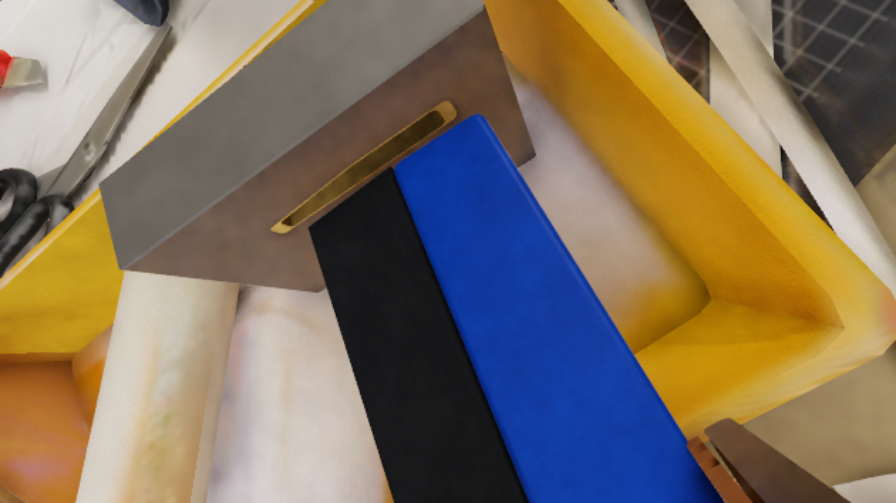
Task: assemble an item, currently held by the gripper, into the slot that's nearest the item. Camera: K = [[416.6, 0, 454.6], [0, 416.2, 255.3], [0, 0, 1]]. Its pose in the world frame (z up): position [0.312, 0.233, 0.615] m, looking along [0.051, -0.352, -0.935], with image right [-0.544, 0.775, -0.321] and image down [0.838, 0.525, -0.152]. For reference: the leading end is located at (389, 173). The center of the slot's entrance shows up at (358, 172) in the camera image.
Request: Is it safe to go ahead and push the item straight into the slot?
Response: No. Swing the item's back end 3.2 degrees right and 8.6 degrees away from the camera, pivoting on its leading end. Move the item 6.5 mm left and 8.6 mm away from the camera. Then push it straight in.

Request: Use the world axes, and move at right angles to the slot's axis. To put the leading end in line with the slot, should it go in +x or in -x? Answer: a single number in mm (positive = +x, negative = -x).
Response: 7.9

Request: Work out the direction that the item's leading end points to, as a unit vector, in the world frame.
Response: [-0.46, -0.87, -0.16]

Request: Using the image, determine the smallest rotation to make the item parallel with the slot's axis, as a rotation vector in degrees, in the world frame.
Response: [-8, 4, 0]

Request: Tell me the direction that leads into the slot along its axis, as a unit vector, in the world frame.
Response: [-0.46, -0.89, 0.00]

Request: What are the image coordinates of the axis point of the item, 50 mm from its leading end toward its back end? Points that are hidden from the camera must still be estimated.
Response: (480, 387)

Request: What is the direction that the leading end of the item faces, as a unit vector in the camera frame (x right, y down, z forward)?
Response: [-0.38, -0.82, 0.43]

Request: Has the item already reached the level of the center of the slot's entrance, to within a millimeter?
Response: no

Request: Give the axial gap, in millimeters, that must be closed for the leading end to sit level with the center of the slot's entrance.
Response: 9.2 mm

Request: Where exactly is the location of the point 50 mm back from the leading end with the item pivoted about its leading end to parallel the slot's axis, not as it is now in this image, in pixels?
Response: (494, 383)

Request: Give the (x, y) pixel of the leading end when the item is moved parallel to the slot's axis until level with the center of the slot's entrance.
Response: (374, 142)

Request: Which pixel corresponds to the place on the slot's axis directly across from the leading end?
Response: (372, 202)
